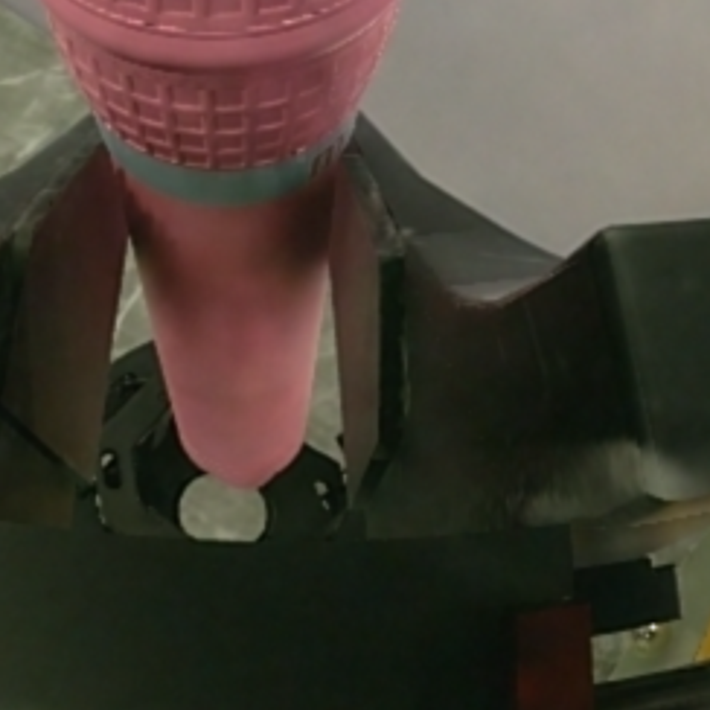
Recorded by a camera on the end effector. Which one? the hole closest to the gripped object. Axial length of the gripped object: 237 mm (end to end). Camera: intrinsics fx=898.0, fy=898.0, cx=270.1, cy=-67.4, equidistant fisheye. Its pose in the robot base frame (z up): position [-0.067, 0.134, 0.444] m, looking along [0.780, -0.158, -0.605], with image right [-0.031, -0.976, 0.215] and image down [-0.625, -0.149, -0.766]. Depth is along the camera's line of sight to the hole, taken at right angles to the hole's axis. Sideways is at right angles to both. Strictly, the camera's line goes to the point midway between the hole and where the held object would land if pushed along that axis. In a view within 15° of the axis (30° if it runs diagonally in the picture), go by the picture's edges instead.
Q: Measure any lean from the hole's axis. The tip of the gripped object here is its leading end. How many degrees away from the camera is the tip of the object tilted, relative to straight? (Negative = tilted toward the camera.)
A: 7°

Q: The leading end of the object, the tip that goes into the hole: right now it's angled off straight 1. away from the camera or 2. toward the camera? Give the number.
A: 1

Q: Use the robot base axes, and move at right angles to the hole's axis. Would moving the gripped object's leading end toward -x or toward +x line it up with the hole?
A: -x

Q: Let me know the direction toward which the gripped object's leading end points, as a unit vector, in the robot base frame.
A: [0.00, -0.21, -0.98]

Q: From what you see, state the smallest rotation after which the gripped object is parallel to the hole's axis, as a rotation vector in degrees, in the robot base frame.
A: [12, 0, 0]

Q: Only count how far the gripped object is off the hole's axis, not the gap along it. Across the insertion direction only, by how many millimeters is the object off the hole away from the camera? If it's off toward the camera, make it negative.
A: +7 mm

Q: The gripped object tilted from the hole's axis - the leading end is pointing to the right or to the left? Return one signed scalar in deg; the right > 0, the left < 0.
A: +10

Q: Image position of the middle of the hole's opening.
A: [223, 509]

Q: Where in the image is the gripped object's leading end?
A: [244, 465]

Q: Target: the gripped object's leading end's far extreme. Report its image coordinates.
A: [259, 442]

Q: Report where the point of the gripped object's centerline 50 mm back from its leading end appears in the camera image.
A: [241, 406]

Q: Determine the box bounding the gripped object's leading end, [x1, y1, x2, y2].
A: [215, 439, 273, 491]

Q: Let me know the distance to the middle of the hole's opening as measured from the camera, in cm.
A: 29.7 cm

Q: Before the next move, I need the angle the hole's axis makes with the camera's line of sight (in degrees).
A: 18°

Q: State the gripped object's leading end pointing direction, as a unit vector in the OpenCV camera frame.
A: [-0.01, 0.78, 0.63]

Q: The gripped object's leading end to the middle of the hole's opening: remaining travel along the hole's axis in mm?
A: Can't tell exactly from this far: about 19 to 49 mm. A closer look would help.

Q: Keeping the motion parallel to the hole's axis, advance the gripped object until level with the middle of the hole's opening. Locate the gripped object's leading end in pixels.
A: [227, 489]
